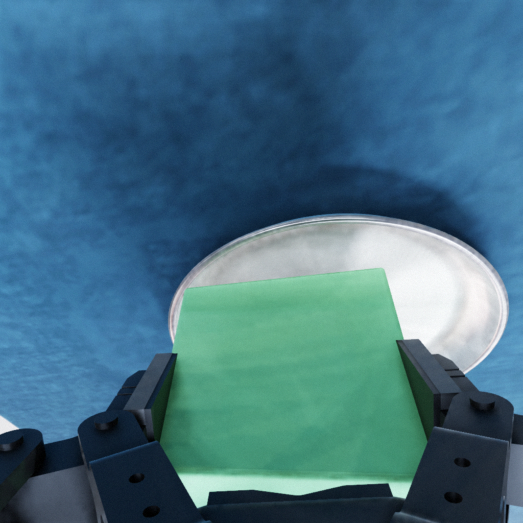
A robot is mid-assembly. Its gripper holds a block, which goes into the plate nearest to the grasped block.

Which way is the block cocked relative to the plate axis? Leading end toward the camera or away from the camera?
away
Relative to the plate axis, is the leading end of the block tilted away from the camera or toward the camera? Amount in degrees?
away, 14°
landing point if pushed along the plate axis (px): (287, 313)
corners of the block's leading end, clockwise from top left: (181, 285), (384, 265), (378, 386), (208, 401)
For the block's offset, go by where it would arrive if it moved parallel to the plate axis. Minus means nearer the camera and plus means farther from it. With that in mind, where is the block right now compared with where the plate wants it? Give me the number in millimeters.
-18.6 mm
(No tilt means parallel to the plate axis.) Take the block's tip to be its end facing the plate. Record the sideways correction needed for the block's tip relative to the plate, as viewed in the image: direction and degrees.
Right, 4°
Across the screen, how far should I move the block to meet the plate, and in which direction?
17.8 mm to the right
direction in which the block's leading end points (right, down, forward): [-0.04, -0.55, 0.84]
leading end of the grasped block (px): (288, 340)
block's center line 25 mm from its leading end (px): (293, 389)
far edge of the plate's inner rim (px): (332, 407)
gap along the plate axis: 12.4 mm
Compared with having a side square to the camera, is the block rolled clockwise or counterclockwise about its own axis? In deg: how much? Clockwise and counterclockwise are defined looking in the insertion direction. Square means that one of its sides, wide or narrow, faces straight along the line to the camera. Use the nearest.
clockwise, 1°
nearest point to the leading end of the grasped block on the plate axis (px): (334, 363)
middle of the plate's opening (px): (332, 337)
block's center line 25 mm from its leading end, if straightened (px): (289, 400)
